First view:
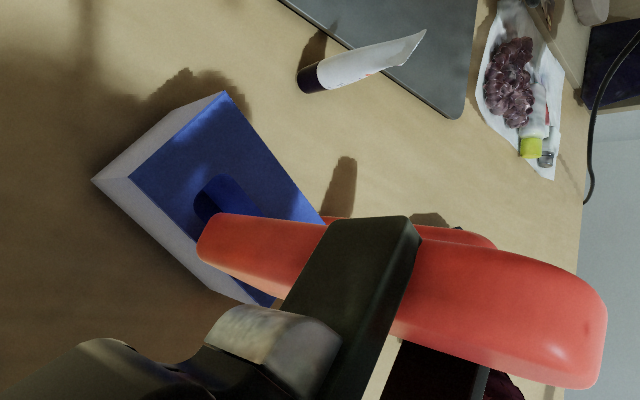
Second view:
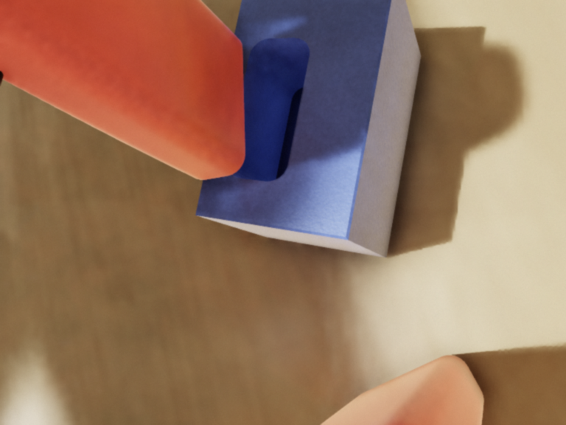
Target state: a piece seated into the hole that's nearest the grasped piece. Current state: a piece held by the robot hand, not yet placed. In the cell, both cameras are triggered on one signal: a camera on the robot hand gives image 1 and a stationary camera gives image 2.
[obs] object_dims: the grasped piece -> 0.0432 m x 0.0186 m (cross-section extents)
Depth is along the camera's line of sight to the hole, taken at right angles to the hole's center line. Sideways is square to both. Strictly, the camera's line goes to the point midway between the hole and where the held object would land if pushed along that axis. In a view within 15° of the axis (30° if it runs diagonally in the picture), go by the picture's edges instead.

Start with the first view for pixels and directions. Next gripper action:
Roll the piece 14.8 degrees clockwise, as seen from its rear end. Move the piece 11 mm toward the top of the picture and 1 mm to the far side. Then slide it straight in.
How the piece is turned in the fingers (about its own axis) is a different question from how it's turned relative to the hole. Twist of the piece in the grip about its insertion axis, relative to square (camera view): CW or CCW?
CCW
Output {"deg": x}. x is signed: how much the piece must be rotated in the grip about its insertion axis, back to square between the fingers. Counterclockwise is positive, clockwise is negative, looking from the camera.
{"deg": -14.0}
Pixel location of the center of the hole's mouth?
(242, 225)
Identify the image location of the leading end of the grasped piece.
(249, 256)
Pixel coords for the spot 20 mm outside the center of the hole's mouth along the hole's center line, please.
(270, 229)
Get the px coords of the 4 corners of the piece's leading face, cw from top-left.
(215, 206), (297, 257), (279, 299), (189, 254)
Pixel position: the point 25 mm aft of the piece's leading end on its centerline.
(289, 265)
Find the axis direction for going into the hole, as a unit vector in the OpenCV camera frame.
[-0.67, -0.02, 0.74]
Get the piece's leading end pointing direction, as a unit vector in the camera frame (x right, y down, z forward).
[-0.66, -0.01, 0.75]
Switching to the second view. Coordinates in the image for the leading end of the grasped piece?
(216, 107)
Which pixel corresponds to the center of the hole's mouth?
(267, 107)
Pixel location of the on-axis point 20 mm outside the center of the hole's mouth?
(236, 80)
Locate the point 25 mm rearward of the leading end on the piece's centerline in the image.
(164, 67)
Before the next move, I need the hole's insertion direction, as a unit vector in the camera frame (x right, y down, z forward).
[0.39, 0.17, 0.90]
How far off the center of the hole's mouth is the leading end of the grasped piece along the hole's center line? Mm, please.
12 mm
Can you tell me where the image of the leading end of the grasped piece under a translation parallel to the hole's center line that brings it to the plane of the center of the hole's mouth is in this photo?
(235, 120)
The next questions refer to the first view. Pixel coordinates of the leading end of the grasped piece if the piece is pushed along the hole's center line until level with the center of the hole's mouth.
(233, 252)
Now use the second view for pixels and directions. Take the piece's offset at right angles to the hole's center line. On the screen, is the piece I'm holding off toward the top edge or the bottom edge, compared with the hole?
bottom
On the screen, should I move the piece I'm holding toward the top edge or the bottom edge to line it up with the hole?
top
